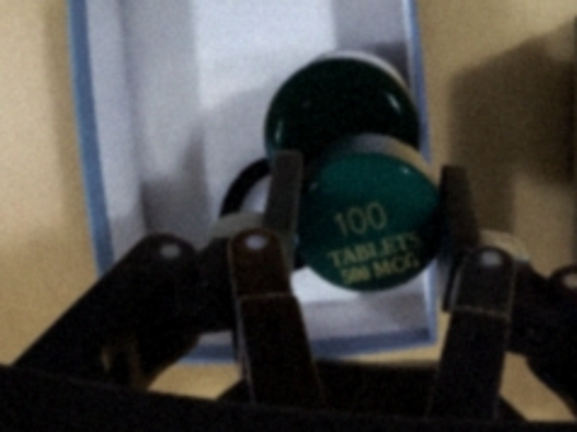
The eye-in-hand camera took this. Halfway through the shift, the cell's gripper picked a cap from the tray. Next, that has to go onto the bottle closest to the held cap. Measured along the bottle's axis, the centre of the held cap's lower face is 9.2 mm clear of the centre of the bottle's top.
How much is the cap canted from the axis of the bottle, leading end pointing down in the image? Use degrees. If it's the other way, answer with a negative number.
-10.1
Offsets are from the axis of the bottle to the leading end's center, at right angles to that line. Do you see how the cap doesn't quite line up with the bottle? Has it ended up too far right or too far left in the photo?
It's ended up too far right.
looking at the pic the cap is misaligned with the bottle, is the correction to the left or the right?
to the left
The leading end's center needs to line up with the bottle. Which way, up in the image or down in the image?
up
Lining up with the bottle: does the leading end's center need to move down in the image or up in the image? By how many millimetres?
13.1 mm up
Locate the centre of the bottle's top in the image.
[338, 149]
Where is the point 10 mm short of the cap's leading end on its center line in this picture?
[368, 216]
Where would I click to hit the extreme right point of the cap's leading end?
[439, 201]
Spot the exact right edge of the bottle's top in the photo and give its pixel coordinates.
[392, 149]
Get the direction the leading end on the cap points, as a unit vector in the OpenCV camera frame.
[0.01, -0.23, 0.97]
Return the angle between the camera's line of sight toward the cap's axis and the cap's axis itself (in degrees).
23.1
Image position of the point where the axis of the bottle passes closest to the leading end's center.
[336, 154]
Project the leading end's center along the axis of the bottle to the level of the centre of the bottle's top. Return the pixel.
[368, 194]
